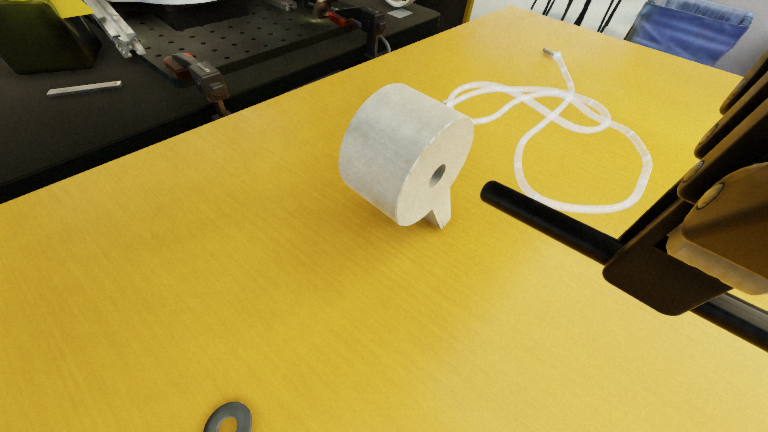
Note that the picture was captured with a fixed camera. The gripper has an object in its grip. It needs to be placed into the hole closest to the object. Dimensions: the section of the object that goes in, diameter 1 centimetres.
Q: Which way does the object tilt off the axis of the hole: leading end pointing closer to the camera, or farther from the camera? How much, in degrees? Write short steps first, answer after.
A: If it were straight, the object would be seen about 79° from end-on
It's seen about 75° from end-on
Its rear end leans 79 - 75 = 4° closer to the camera, so its leading end points farther from the camera
Answer: Farther, 4 deg
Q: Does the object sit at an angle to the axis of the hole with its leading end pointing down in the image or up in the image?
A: Down
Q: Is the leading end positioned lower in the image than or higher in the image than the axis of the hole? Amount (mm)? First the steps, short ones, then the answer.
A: Leading end at [483, 188], hole at [437, 176]
Gap along the axis ≈ 22.6 mm
Pushed straight in, it lands at [440, 162]
Its miss has a component of 13.3 px up in the image
Scale that way ≈ 2.2 px/mm
Offset = 13.3 / 2.2 = 6.0 mm
Answer: Higher, 6.0 mm
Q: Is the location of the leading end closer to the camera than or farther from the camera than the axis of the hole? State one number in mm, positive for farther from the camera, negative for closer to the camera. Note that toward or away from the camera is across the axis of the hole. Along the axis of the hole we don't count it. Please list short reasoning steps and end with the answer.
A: Leading end at [483, 188], hole at [437, 176]
Gap along the axis ≈ 22.6 mm
Pushed straight in, it lands at [440, 162]
Its miss has a component of 4.4 px closer to the camera
Scale that way ≈ 0.72 px/mm
Offset = 4.4 / 0.72 = 6.1 mm
Answer: -6.1
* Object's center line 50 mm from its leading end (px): [613, 254]
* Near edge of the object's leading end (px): [481, 186]
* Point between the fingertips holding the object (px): [639, 277]
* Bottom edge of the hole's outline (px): [429, 187]
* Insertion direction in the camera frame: [-0.73, -0.56, 0.39]
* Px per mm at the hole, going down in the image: 2.1
